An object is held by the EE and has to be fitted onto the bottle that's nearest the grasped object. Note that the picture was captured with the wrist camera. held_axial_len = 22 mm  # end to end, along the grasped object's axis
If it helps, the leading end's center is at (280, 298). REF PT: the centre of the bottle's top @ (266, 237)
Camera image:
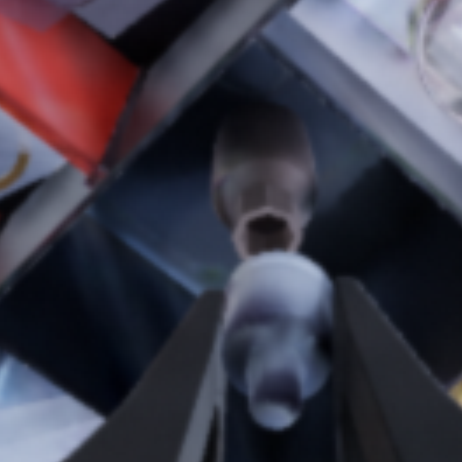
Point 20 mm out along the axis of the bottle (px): (269, 311)
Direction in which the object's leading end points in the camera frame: [0.05, -0.31, 0.95]
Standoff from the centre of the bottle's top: 22.0 mm
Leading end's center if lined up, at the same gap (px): (269, 320)
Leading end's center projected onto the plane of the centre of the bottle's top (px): (276, 218)
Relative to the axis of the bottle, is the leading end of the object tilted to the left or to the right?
Right
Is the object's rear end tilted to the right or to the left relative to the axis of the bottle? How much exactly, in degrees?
Left, 4°
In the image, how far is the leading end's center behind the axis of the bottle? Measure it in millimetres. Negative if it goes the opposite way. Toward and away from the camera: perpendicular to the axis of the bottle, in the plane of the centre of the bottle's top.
-3.8
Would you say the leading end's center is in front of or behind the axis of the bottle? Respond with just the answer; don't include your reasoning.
In front
